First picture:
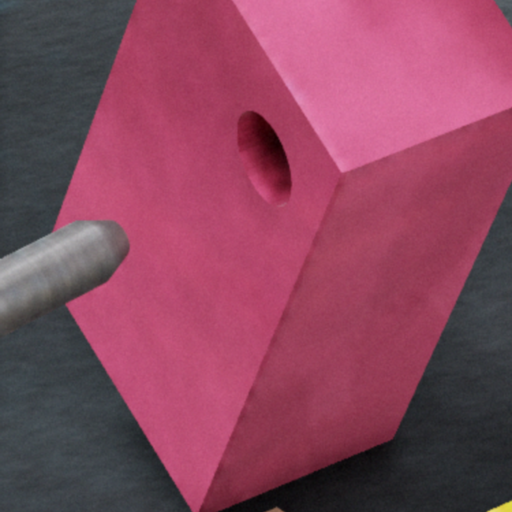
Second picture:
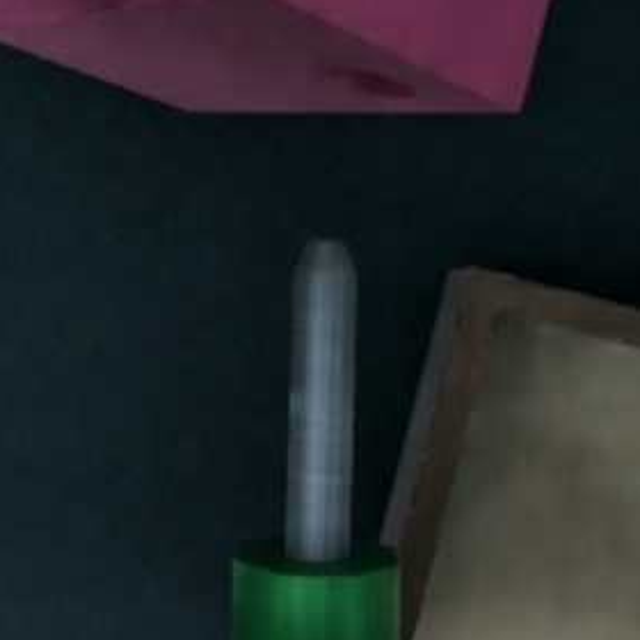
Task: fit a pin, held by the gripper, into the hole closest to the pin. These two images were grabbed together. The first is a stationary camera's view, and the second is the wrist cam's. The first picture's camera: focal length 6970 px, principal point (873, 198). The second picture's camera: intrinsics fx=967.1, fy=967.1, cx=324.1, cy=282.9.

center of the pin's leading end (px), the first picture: (117, 237)
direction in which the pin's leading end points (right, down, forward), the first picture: [0.66, -0.37, 0.66]
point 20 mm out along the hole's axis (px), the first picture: (97, 223)
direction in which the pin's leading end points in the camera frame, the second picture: [0.03, -1.00, 0.03]
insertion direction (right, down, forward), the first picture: [0.80, -0.33, 0.50]

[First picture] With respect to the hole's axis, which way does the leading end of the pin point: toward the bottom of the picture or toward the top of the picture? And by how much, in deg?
up, 5°

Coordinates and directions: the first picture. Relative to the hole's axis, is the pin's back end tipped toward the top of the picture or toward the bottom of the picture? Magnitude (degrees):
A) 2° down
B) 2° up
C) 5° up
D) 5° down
D
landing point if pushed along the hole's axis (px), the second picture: (365, 87)
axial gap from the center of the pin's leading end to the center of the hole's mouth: 18 mm

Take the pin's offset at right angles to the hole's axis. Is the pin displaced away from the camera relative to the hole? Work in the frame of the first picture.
Yes

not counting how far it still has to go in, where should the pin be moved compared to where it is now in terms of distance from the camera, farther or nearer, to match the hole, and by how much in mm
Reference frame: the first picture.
nearer, 2 mm
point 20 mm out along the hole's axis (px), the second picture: (324, 258)
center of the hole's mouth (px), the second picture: (369, 83)
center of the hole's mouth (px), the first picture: (264, 158)
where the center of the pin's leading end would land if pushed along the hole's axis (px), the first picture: (265, 180)
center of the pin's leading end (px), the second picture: (326, 240)
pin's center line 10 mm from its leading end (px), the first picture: (45, 275)
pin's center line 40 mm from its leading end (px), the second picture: (316, 598)

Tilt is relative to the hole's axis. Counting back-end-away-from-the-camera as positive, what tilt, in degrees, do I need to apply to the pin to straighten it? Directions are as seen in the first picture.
12 degrees

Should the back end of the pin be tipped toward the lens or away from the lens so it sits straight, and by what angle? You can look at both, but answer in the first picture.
Away from the lens, 12°
